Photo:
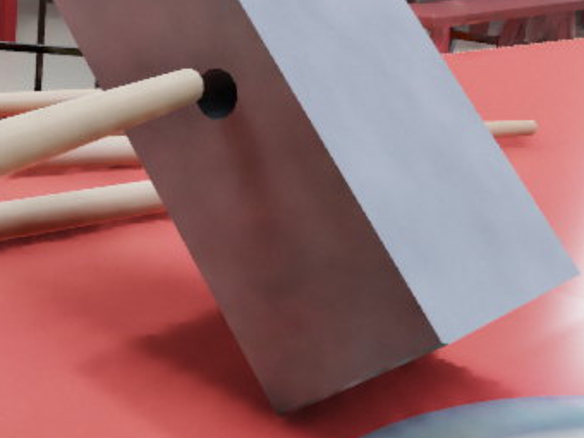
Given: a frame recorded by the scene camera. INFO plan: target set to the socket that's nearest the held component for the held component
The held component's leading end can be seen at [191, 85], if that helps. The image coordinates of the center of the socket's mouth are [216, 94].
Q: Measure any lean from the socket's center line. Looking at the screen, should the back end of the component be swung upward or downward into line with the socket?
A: upward
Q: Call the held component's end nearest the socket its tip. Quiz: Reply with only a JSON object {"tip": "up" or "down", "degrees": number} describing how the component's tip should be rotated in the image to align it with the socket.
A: {"tip": "down", "degrees": 6}
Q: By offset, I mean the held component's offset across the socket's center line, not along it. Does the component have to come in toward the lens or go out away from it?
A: out
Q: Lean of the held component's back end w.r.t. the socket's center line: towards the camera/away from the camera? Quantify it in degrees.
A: 3° towards
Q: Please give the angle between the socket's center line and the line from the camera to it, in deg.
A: 38
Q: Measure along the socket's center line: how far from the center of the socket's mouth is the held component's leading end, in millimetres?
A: 5.8 mm
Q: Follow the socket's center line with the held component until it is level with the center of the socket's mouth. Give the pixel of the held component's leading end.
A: [221, 79]
